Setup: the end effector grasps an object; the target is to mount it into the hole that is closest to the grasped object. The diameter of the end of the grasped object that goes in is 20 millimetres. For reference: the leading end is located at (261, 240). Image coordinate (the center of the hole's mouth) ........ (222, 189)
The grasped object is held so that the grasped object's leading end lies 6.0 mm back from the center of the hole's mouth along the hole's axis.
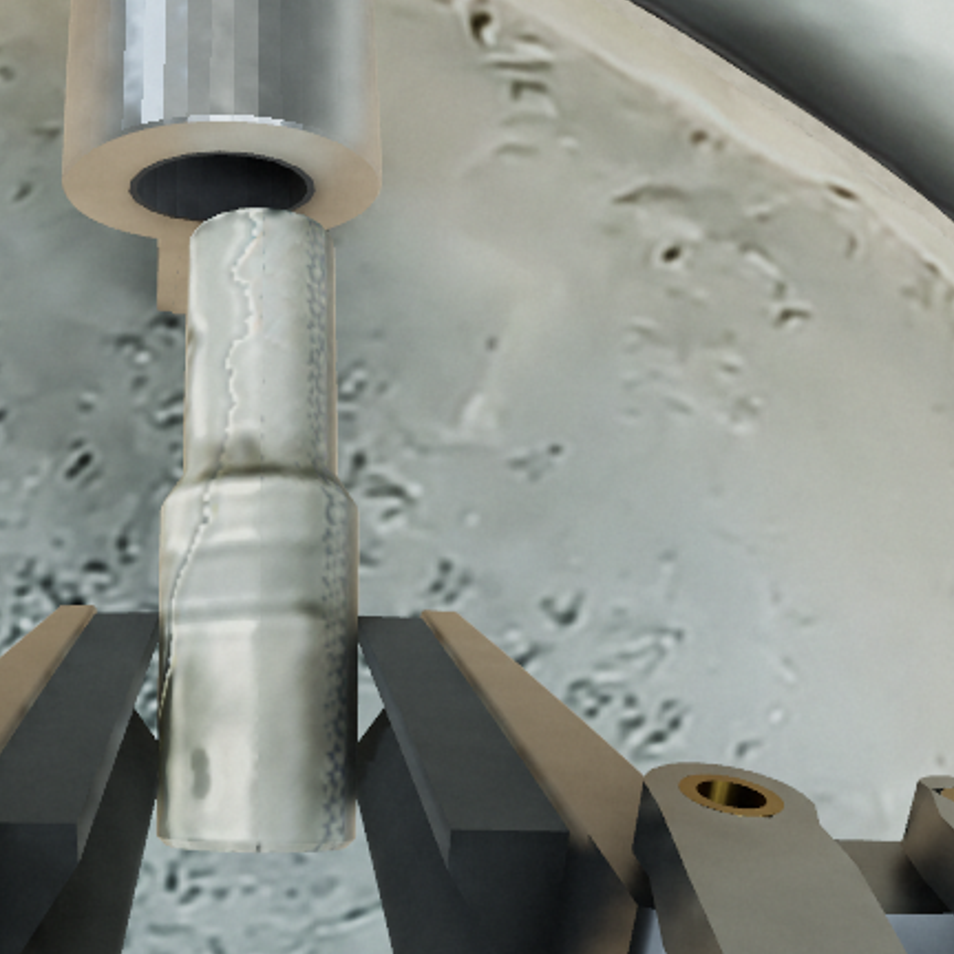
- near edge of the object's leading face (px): (262, 205)
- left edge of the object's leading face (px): (188, 240)
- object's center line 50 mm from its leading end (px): (259, 627)
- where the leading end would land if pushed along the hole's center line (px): (261, 198)
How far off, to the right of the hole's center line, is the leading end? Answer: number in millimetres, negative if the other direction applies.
4.8
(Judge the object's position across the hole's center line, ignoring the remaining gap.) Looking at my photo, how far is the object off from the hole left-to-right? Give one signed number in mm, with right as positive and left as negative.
+4.8 mm
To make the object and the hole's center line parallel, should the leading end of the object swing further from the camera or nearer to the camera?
nearer
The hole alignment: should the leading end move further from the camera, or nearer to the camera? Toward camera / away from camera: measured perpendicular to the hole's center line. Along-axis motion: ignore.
nearer
